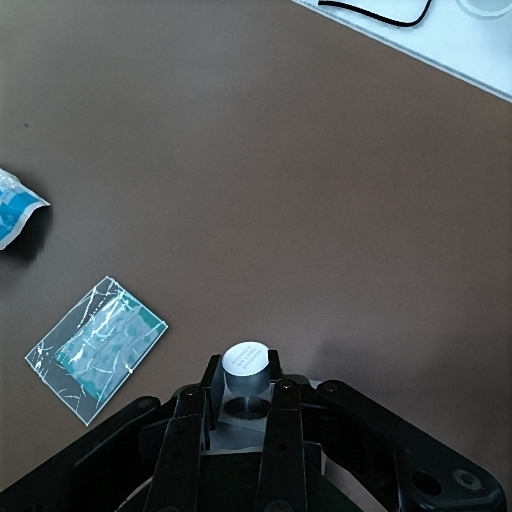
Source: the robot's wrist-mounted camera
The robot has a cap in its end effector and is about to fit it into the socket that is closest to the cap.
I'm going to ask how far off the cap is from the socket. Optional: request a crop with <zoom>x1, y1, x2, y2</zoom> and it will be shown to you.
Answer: <zoom>200, 340, 320, 460</zoom>
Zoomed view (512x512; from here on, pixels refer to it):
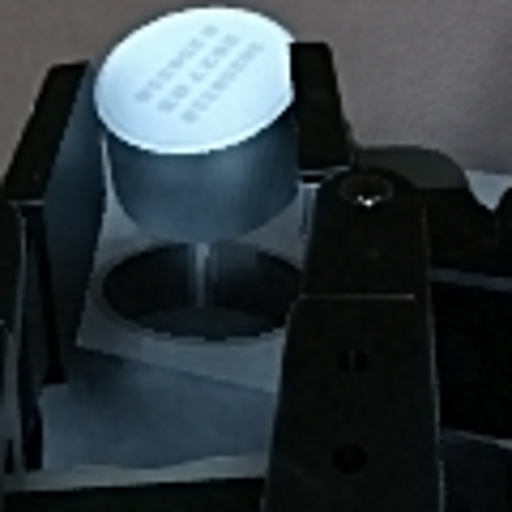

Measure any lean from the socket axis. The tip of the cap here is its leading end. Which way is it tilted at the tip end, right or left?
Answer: right

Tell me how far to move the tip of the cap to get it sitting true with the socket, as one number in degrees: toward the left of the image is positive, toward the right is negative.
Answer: 9.4°

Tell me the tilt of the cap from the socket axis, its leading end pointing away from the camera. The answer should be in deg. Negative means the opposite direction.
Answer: 26.1

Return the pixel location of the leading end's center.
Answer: (212,158)

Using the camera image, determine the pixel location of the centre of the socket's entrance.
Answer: (208,286)

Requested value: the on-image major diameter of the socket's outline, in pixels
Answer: 212 px

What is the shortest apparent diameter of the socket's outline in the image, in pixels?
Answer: 95 px

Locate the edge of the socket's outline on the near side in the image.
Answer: (206,339)

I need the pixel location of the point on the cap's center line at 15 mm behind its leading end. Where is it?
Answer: (198,74)

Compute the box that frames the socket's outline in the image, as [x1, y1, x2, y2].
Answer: [102, 243, 314, 339]

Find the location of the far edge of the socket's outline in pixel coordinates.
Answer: (210,243)

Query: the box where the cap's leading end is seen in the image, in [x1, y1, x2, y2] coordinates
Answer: [113, 88, 312, 243]

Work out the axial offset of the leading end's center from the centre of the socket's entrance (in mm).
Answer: 17.6 mm

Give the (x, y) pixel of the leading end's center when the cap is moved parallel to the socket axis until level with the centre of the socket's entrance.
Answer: (207,286)

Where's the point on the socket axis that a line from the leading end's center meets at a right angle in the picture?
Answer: (213,158)

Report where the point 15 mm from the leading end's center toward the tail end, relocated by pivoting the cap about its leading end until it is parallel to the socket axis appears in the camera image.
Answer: (216,52)
